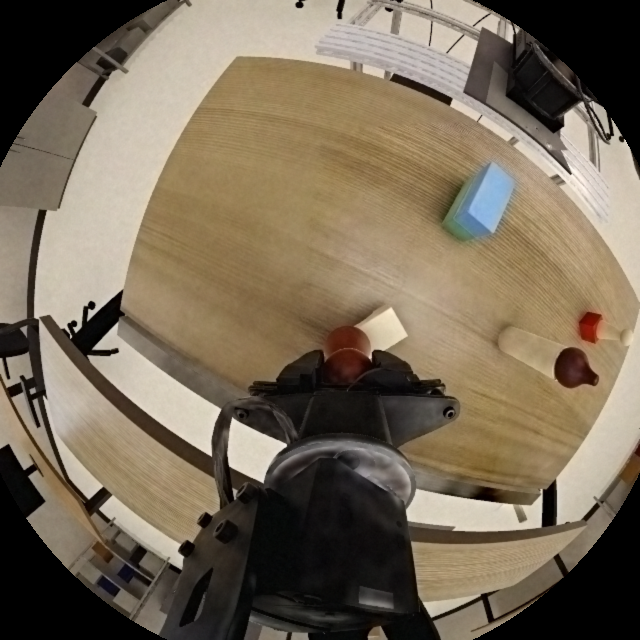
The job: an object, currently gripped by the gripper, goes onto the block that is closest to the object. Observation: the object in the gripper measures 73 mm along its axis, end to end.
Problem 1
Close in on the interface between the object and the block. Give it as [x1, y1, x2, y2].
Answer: [260, 270, 450, 460]
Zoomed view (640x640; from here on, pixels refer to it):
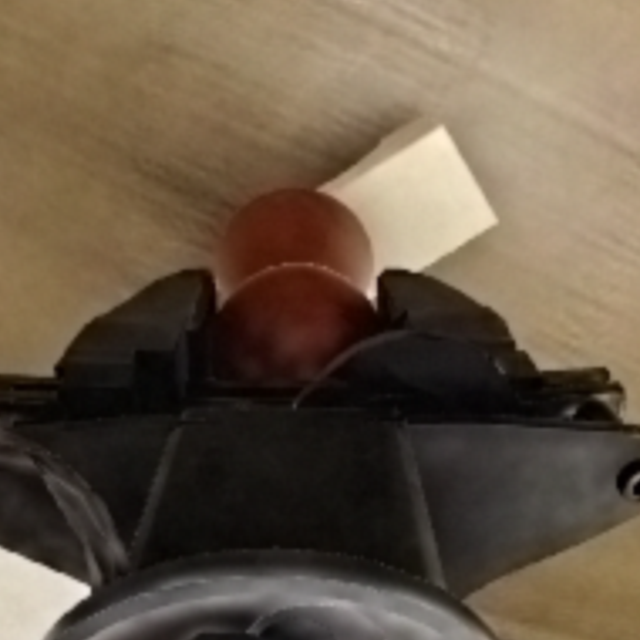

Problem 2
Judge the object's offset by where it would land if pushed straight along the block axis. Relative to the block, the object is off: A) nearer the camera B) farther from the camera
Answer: B

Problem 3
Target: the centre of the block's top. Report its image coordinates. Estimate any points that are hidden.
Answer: [366, 238]

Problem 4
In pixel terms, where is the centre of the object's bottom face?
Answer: [294, 264]

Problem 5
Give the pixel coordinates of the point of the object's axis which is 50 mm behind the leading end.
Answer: [296, 336]

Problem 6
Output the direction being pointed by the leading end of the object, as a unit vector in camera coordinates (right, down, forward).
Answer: [0.10, -0.16, 0.98]

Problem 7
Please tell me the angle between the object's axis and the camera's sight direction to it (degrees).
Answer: 16°

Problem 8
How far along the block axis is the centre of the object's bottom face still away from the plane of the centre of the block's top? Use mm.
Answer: Unclear at this size: about 0 to 9 mm. A closer look would help.

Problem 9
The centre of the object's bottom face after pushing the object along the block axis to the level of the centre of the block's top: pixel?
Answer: [294, 260]

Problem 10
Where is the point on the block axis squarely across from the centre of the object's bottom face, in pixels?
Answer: [367, 242]
